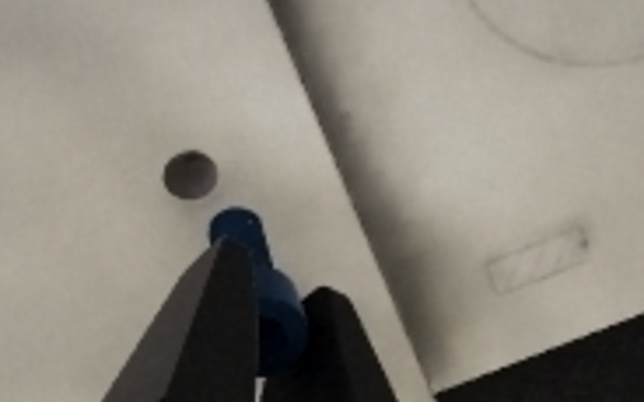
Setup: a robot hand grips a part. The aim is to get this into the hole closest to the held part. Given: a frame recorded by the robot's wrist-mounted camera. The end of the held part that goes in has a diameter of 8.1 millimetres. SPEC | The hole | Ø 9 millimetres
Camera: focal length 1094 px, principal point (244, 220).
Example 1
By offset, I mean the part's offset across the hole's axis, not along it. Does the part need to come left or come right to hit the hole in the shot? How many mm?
Left, 5.3 mm
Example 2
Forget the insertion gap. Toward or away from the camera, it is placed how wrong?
Too much toward the camera
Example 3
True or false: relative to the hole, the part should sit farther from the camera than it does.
True
